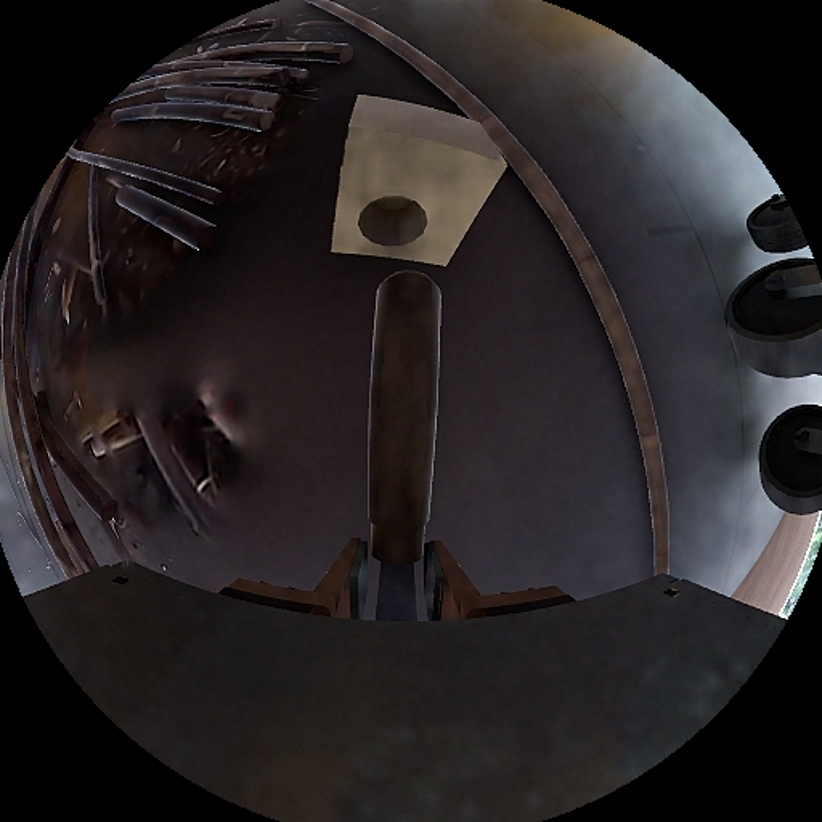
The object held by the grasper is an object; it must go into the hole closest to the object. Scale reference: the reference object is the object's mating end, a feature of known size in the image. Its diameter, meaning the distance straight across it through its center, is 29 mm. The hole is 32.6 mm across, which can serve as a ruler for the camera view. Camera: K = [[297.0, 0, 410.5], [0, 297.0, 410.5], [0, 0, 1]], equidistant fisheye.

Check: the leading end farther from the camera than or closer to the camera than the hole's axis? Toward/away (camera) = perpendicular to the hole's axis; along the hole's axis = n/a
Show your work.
Leading end at [409, 281], hole at [392, 222]
Gap along the axis ≈ 25.1 mm
Pushed straight in, it lands at [406, 245]
Its miss has a component of 23.3 px farther from the camera
Scale that way ≈ 1.46 px/mm
Offset = 23.3 / 1.46 = 16.0 mm
Answer: Farther
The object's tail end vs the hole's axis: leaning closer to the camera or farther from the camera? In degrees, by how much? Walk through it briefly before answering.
If it were straight, the object would be seen about 51° from end-on
It's seen about 58° from end-on
Its tail end leans 58 - 51 = 7° farther from the camera, so its leading end points closer to the camera
Answer: Farther, 7 degrees
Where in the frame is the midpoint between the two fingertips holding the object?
[395, 567]
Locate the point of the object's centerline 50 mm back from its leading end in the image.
[404, 387]
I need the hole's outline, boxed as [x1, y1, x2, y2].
[358, 196, 427, 246]
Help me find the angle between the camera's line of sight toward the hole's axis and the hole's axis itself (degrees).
39 degrees
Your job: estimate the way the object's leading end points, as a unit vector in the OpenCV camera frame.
[0.04, -0.99, 0.12]
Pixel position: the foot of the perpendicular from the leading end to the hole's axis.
[394, 259]
